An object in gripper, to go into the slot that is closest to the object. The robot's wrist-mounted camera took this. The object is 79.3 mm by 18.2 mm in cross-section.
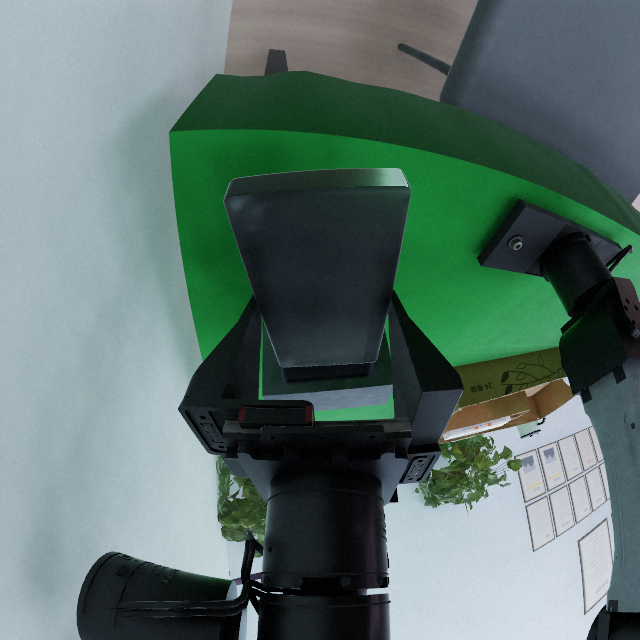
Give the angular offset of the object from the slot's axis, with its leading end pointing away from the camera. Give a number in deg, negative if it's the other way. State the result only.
0

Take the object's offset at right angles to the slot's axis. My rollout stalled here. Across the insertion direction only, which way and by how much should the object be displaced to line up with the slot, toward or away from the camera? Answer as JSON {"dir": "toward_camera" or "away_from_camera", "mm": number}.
{"dir": "toward_camera", "mm": 3}

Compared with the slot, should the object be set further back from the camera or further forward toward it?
Further forward

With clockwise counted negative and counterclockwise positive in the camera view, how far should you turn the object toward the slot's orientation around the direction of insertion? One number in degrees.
+2°

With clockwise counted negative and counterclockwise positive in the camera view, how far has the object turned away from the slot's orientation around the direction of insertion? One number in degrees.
-2°
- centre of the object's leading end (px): [327, 356]
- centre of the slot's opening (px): [327, 369]
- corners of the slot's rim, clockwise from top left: [280, 362], [372, 354], [375, 375], [281, 383]
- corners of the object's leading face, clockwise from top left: [281, 349], [373, 344], [376, 363], [280, 368]
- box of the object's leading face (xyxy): [280, 344, 376, 368]
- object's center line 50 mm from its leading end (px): [325, 323]
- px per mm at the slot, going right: 1.2
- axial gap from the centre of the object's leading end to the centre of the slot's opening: 18 mm
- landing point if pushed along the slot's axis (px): [328, 365]
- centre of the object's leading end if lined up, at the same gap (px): [327, 360]
